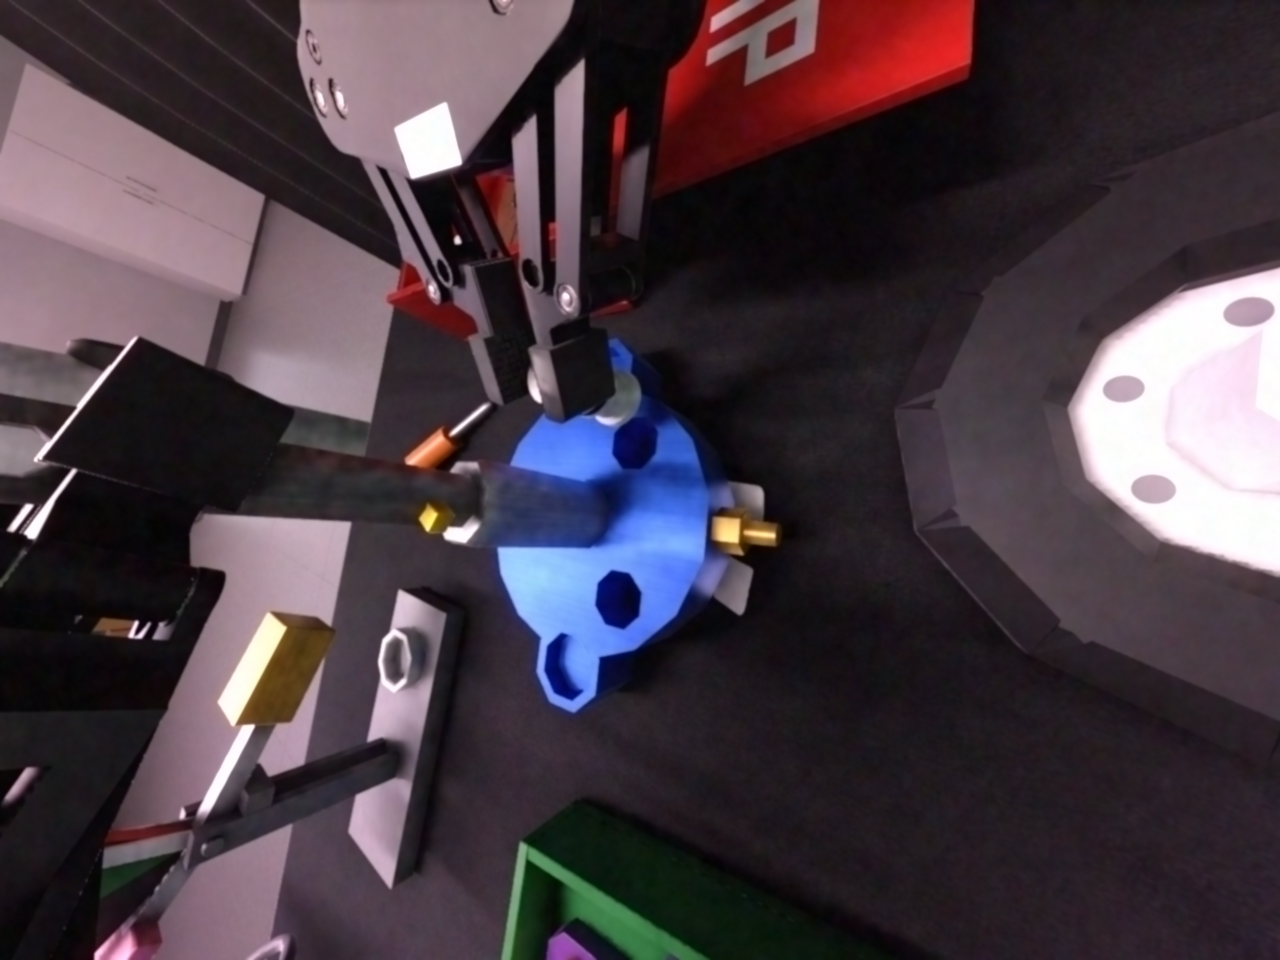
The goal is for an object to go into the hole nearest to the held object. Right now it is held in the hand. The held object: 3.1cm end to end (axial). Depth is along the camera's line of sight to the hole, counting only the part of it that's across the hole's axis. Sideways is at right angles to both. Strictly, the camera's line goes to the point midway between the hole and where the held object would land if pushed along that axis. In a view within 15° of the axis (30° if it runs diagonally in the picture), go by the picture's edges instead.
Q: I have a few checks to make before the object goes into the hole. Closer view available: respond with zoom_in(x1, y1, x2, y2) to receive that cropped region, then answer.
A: zoom_in(560, 300, 760, 500)
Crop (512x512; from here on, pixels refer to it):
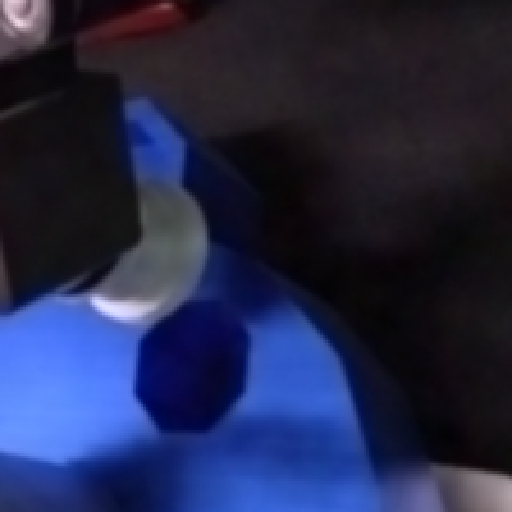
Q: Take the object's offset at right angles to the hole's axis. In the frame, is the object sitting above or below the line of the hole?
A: Above
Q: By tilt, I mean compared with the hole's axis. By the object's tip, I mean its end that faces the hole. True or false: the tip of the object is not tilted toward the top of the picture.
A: False
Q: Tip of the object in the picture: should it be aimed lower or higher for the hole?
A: lower
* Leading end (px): [155, 256]
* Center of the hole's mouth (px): [189, 366]
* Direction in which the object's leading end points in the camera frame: [0.57, 0.10, 0.82]
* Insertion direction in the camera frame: [0.54, 0.15, 0.83]
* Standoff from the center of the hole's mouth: 13.0 mm
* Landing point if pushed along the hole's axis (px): [210, 285]
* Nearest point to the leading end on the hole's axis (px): [133, 343]
